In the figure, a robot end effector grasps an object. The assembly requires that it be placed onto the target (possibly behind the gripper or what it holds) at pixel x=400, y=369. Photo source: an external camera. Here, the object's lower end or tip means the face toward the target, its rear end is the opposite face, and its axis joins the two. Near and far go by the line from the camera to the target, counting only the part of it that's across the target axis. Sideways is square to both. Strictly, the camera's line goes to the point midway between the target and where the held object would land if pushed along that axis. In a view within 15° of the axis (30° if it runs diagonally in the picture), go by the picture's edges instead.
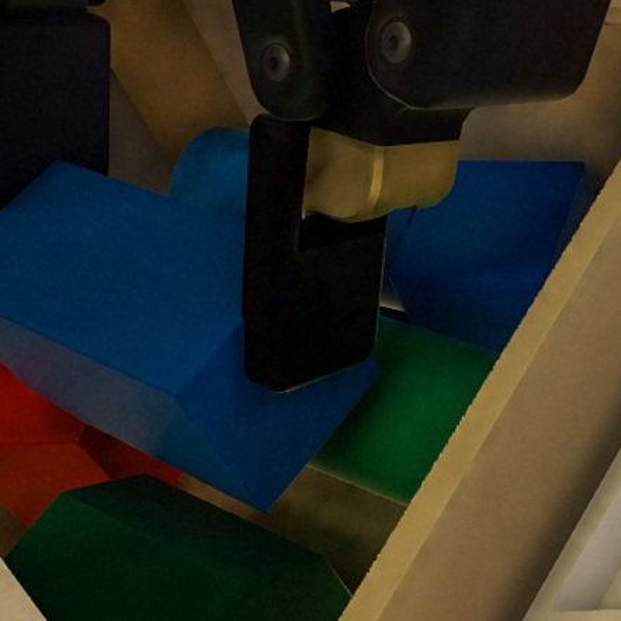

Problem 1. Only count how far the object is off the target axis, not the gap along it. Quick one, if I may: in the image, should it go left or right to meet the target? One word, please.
right
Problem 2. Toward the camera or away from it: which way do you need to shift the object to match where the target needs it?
Toward
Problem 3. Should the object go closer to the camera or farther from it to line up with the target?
Closer
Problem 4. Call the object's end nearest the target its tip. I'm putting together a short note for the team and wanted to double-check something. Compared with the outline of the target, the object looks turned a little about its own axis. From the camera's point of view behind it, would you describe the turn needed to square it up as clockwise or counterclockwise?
Counterclockwise
